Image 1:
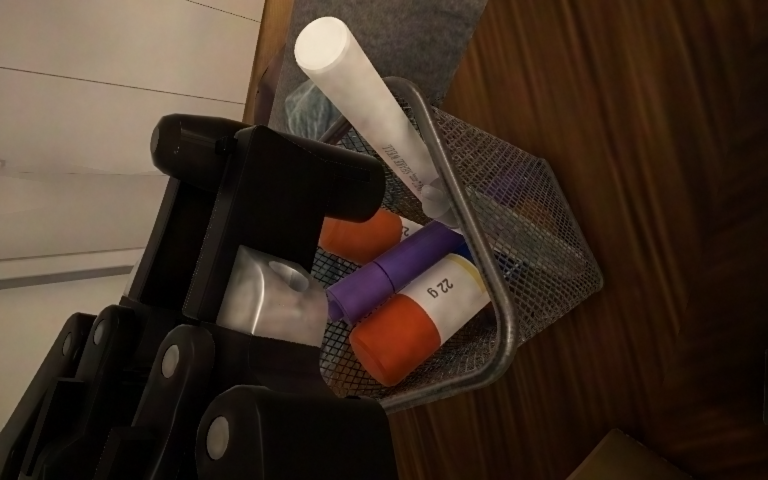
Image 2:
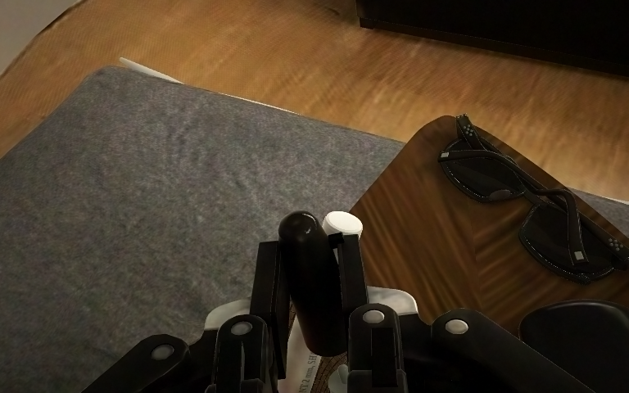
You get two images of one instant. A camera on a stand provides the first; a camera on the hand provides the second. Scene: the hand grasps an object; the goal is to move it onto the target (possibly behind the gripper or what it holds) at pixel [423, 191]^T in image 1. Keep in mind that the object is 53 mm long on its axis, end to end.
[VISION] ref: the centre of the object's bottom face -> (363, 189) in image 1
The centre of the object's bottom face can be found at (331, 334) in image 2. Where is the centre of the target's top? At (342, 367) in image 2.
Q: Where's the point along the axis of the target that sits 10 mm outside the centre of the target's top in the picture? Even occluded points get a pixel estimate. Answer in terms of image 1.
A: (401, 191)
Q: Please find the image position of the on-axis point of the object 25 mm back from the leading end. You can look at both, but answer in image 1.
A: (281, 170)
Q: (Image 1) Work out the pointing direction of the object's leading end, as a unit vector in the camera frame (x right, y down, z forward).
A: [0.73, 0.10, 0.67]
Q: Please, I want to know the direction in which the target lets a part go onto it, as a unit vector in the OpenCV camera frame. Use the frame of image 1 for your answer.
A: [0.73, -0.06, 0.68]
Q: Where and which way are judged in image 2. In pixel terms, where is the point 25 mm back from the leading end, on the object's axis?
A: (316, 284)
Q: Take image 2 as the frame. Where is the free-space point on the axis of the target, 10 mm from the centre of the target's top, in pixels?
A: (338, 355)
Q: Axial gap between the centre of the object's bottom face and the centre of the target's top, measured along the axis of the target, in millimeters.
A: 24.9 mm
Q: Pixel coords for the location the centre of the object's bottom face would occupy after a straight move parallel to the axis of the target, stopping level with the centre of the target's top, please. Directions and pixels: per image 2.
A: (343, 367)
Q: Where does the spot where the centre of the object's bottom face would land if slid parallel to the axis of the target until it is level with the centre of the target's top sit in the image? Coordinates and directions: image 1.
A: (424, 191)
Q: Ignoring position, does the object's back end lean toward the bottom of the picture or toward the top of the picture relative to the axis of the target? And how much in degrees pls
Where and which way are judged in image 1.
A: 9° up
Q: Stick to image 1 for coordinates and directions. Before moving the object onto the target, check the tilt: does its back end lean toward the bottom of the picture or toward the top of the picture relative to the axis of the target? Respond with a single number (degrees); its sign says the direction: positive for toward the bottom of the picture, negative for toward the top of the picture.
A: -9
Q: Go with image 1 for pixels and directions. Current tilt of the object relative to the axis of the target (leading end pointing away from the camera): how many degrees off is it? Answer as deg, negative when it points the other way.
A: -1
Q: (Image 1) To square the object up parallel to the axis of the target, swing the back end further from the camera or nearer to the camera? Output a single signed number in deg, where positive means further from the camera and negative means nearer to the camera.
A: -1
